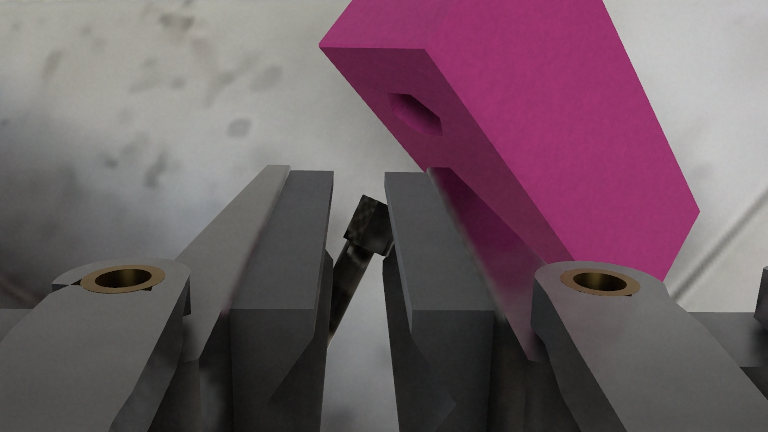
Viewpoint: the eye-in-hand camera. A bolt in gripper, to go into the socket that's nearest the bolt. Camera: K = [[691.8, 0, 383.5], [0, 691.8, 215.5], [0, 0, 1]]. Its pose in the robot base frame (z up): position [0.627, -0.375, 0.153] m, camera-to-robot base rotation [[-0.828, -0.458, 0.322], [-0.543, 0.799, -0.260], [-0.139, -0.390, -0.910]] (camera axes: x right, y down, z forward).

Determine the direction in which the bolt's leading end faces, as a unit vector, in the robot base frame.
[0.06, -0.96, 0.28]
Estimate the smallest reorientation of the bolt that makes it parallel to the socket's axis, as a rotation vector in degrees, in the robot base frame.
[16, 0, -4]
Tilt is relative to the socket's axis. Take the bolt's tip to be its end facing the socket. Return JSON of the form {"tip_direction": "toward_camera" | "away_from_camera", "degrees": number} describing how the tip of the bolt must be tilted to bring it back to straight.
{"tip_direction": "away_from_camera", "degrees": 14}
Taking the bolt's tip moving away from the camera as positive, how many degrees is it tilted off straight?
-14°
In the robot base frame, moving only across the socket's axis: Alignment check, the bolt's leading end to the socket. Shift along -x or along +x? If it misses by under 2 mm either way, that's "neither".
+x
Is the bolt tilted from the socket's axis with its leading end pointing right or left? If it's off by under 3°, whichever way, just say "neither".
Left
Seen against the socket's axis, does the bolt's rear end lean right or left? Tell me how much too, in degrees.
9° right
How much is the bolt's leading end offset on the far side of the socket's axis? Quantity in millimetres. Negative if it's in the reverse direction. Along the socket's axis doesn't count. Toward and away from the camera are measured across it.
3
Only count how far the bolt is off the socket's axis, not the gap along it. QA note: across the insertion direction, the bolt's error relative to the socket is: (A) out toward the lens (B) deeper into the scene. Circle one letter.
B
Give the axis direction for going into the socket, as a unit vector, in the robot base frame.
[0.00, -1.00, 0.00]
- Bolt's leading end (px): x=385, y=204
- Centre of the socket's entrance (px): x=415, y=114
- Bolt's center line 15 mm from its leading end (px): x=349, y=280
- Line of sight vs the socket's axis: 67°
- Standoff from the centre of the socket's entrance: 16 mm
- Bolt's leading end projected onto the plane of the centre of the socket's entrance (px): x=433, y=134
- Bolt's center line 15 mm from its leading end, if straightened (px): x=338, y=273
